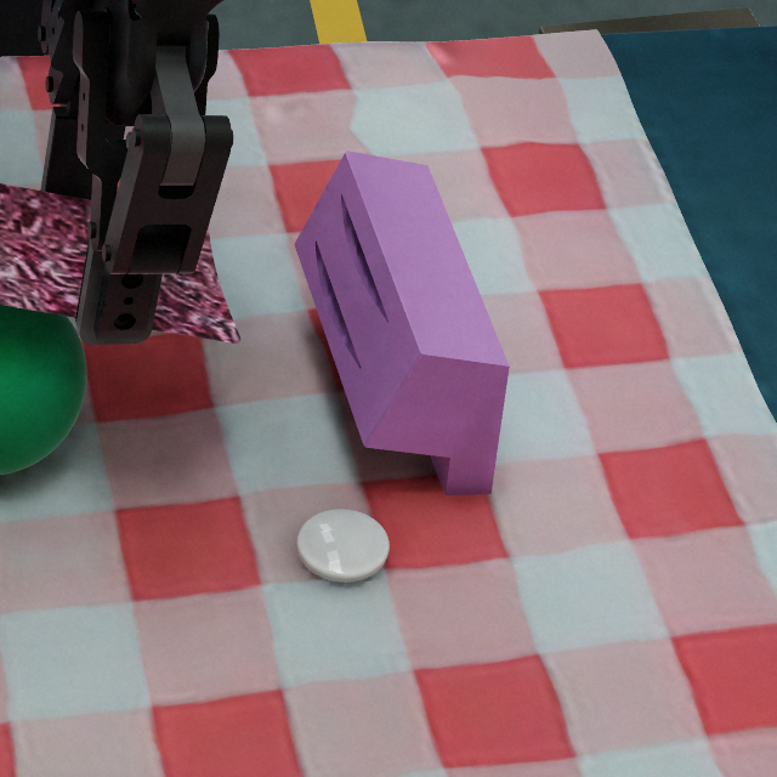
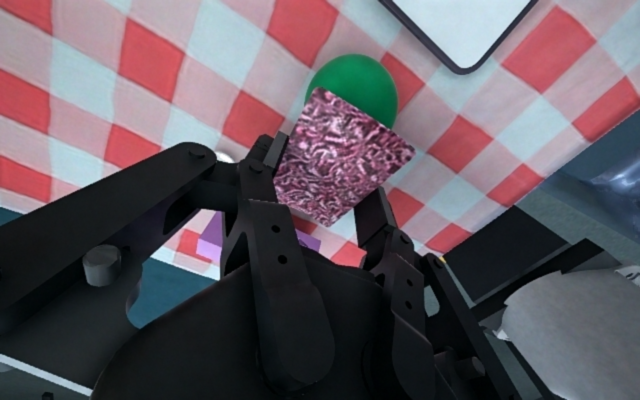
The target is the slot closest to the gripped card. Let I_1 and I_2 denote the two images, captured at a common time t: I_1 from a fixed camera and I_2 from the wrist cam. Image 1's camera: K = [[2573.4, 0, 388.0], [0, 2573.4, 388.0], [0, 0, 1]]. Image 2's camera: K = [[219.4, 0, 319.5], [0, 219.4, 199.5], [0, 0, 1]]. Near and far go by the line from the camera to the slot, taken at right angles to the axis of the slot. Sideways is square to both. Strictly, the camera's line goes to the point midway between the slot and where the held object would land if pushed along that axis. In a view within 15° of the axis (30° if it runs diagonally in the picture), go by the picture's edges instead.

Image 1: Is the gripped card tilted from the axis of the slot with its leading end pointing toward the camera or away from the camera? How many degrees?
1 deg toward
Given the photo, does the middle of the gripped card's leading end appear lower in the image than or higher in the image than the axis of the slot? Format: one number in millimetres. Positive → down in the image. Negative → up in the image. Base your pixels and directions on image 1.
-2
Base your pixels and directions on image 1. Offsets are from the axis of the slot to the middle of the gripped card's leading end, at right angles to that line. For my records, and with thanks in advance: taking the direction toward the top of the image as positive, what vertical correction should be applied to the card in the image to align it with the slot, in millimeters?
-2 mm
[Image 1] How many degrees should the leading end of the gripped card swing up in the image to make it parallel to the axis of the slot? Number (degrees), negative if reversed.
+1
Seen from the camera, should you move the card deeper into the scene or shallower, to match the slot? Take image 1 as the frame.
Deeper
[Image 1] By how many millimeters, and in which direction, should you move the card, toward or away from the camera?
3 mm away from the camera
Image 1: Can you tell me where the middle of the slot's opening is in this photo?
(334, 309)
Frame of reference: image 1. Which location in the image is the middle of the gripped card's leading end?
(223, 285)
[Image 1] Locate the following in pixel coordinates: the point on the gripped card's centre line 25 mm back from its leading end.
(150, 272)
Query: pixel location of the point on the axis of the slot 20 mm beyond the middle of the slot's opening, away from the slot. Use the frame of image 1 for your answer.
(279, 301)
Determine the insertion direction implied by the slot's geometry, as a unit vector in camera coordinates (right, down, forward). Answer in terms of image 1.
[0.87, 0.12, 0.48]
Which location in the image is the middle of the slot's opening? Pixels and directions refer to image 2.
(279, 230)
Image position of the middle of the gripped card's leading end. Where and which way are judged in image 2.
(295, 210)
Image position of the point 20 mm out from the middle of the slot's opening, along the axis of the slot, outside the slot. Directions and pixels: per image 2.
(287, 220)
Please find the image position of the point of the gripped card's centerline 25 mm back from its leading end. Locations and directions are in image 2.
(310, 192)
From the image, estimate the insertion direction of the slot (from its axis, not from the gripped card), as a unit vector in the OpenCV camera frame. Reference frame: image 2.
[-0.46, 0.52, 0.72]
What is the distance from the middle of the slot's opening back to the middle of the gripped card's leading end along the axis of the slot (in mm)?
42
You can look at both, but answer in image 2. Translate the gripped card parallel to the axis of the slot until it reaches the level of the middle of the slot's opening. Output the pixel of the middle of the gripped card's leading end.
(277, 234)
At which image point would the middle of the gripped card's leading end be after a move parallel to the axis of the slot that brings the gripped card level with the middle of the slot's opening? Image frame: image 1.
(339, 302)
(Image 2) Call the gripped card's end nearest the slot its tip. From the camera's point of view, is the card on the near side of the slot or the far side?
The near side.
